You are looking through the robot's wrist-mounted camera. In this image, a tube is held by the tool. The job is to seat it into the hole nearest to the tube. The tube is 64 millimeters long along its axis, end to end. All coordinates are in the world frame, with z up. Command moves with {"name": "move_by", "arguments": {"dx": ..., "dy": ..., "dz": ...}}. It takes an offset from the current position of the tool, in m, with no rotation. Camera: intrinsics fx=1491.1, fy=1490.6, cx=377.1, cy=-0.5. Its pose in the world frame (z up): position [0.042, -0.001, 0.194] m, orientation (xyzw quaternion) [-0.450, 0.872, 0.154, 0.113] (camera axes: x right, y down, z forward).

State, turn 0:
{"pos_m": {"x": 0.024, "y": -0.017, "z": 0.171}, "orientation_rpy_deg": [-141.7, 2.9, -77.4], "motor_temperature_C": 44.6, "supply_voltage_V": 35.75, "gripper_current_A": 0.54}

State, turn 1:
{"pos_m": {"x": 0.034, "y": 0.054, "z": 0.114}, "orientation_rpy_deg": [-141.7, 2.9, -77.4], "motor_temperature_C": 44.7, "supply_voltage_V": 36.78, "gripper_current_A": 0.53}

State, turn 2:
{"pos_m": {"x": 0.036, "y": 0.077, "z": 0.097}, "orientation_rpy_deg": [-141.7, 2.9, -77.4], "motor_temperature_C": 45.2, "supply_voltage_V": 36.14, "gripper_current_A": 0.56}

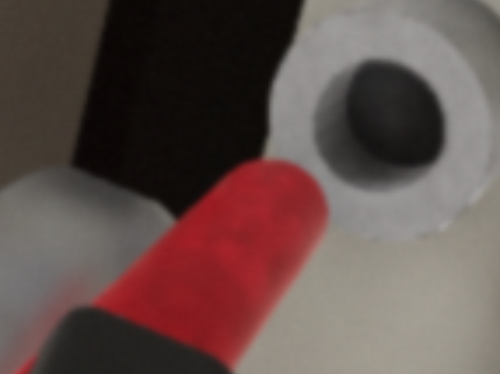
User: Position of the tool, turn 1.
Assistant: {"x": 0.034, "y": 0.054, "z": 0.114}
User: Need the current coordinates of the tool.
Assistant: {"x": 0.036, "y": 0.077, "z": 0.097}
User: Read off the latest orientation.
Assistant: [-141.7, 2.9, -77.4]
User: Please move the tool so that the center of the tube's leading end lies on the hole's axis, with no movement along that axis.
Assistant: {"name": "move_by", "arguments": {"dx": 0.001, "dy": -0.002, "dz": 0.000}}
